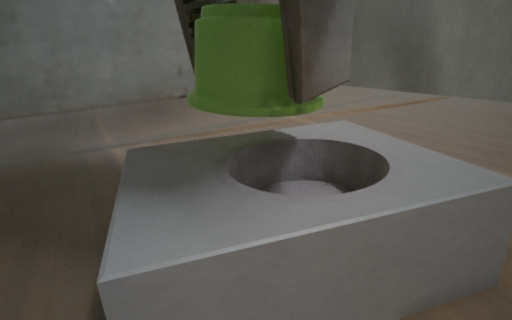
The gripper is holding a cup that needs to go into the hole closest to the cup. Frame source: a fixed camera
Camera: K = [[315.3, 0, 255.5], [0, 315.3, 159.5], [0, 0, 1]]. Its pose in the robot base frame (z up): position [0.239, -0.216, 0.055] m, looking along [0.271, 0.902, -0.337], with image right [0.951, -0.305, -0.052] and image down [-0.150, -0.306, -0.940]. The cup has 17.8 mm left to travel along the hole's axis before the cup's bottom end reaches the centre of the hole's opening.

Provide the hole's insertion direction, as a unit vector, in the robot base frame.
[0.00, 0.00, -1.00]
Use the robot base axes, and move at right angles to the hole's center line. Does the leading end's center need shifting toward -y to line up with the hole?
Yes
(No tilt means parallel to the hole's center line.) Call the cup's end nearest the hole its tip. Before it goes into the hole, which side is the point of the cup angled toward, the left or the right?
It's angled toward the left.
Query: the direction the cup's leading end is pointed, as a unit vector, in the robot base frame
[-0.06, 0.05, -1.00]
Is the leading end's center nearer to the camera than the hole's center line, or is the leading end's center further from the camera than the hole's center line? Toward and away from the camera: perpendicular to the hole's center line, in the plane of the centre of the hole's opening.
Further
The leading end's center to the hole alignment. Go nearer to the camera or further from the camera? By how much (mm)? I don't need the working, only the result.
Nearer, 16.8 mm
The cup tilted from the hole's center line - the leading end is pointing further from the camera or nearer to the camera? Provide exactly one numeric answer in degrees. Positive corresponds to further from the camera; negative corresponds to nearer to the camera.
+1
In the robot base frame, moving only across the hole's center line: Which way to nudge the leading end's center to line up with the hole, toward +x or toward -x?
+x
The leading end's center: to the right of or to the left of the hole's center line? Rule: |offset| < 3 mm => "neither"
Left
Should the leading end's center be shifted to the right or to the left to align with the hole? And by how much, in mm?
Right, 16.8 mm
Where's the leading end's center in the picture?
(255,101)
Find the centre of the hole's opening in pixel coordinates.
(304,160)
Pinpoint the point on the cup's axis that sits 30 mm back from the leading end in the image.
(257,13)
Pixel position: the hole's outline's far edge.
(299,139)
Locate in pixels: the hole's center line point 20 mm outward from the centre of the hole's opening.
(304,101)
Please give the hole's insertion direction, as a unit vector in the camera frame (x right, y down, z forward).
[0.05, 0.94, 0.34]
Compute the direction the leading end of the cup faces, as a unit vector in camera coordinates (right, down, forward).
[-0.02, 0.93, 0.36]
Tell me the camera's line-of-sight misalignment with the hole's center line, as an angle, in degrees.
70°
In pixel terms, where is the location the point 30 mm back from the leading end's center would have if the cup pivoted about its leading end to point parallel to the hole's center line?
(250,13)
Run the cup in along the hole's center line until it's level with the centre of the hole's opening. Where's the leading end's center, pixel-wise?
(258,147)
